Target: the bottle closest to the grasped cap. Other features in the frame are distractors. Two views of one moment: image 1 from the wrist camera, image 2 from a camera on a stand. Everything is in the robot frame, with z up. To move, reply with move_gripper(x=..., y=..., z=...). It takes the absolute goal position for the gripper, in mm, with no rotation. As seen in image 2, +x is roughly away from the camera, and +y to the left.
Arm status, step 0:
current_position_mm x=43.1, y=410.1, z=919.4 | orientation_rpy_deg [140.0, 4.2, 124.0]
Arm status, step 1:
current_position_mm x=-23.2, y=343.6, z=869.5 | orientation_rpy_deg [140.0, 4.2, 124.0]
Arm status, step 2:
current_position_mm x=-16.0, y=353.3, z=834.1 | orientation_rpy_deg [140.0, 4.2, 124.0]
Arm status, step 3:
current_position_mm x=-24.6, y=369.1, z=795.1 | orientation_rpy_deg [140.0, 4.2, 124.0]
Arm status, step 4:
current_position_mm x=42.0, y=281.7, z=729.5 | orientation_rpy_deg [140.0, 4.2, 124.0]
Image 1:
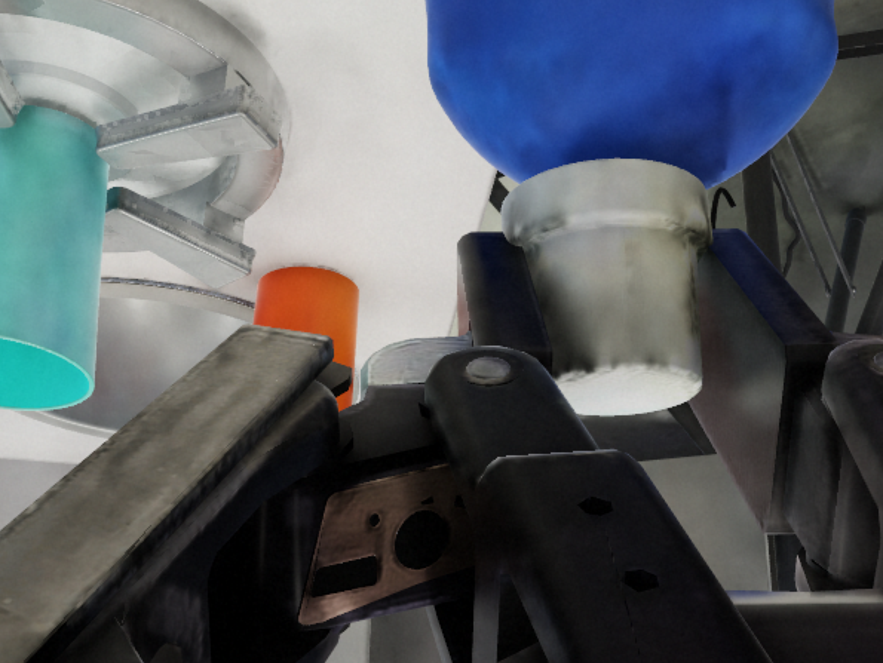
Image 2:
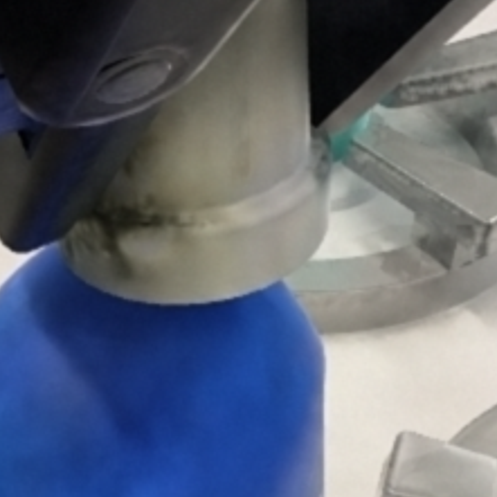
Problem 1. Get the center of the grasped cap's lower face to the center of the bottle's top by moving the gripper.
move_gripper(x=40.4, y=288.0, z=724.8)
